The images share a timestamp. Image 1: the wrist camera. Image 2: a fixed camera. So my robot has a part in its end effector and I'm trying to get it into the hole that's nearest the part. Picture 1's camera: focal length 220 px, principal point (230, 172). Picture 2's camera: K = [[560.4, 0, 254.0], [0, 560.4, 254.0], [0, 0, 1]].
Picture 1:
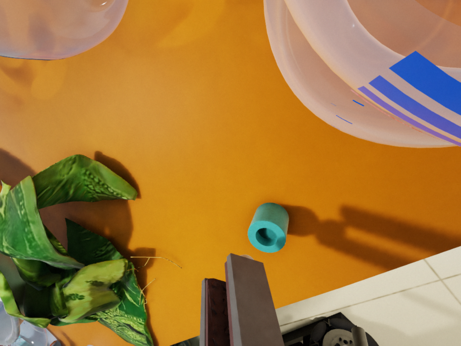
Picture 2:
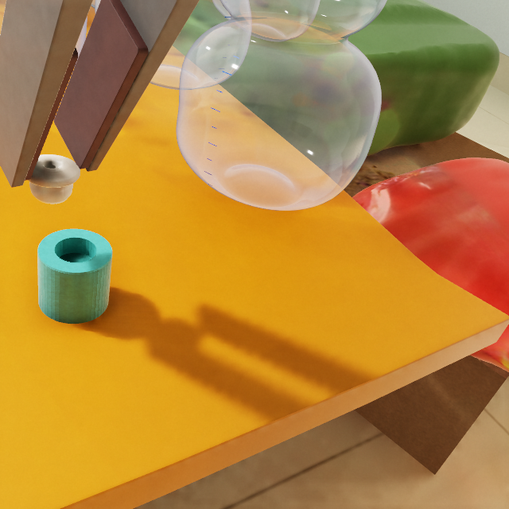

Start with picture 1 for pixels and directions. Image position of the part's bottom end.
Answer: (246, 261)
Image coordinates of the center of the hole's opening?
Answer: (266, 237)
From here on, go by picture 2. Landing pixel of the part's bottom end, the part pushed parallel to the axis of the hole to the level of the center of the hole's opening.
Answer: (51, 247)
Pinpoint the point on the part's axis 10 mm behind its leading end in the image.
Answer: (51, 168)
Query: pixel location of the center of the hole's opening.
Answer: (75, 249)
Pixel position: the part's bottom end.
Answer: (51, 195)
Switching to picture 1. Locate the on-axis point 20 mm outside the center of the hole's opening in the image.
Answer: (260, 258)
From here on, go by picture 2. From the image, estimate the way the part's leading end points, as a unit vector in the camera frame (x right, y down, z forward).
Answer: [-0.21, 0.79, 0.58]
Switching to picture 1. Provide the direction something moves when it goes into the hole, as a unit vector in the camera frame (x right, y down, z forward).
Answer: [0.31, -0.36, 0.88]
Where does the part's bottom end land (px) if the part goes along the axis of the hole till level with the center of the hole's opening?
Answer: (254, 238)
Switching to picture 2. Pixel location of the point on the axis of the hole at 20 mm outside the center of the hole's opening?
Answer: (77, 201)
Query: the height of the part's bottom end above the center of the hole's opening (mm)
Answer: 21.5 mm
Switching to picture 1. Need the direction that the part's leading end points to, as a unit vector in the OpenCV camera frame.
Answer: [0.32, -0.35, 0.88]
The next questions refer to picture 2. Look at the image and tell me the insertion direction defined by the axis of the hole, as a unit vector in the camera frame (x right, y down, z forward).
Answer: [-0.22, 0.78, 0.59]
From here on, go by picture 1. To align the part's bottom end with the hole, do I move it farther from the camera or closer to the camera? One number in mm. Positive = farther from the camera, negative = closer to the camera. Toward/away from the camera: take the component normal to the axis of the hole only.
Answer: -4.3
